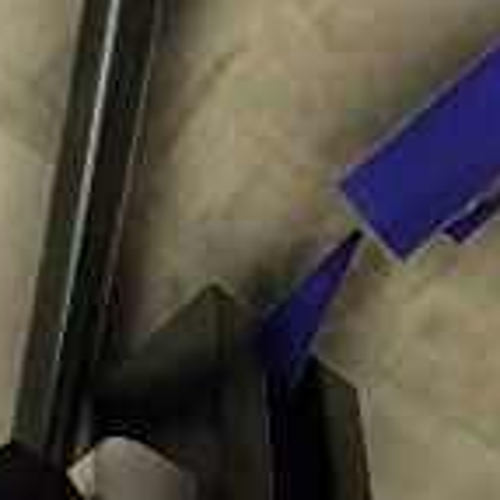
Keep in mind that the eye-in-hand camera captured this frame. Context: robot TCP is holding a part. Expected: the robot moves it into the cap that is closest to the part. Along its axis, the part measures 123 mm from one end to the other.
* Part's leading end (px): (360, 229)
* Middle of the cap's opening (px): (368, 223)
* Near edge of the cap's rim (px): (368, 223)
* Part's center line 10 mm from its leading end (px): (309, 301)
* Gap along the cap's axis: 1.1 mm
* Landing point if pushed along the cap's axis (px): (367, 223)
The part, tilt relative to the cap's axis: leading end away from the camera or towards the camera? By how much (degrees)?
1° away
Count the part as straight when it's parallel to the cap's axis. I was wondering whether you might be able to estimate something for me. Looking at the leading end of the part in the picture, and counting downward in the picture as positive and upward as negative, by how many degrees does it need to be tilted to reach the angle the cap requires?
+13°
